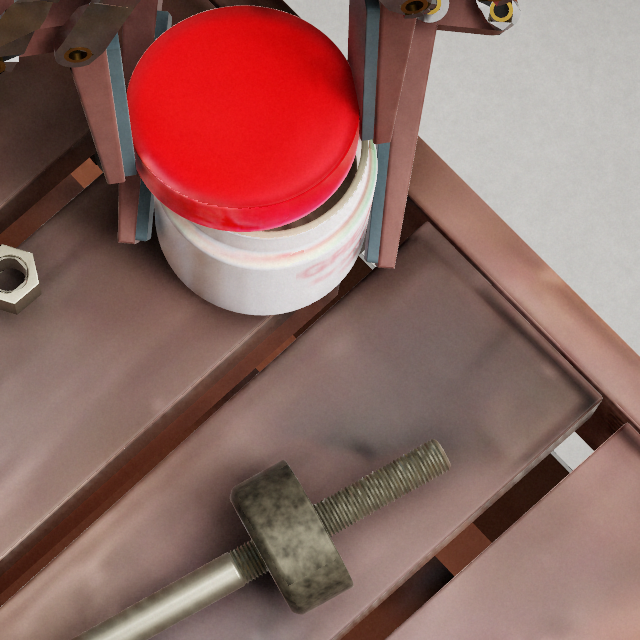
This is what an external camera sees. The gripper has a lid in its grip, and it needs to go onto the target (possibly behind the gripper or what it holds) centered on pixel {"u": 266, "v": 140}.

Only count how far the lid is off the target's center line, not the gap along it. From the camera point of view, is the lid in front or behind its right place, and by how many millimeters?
In front, 1.3 mm
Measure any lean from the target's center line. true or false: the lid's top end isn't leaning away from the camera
false
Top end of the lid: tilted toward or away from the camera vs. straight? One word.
away
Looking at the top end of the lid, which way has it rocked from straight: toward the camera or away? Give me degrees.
Away from the camera, 8°
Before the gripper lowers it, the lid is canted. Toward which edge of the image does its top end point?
Left
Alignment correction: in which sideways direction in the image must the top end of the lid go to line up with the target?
Right
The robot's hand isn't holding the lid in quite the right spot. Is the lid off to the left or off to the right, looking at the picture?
It's off to the left.
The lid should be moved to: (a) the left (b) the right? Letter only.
b
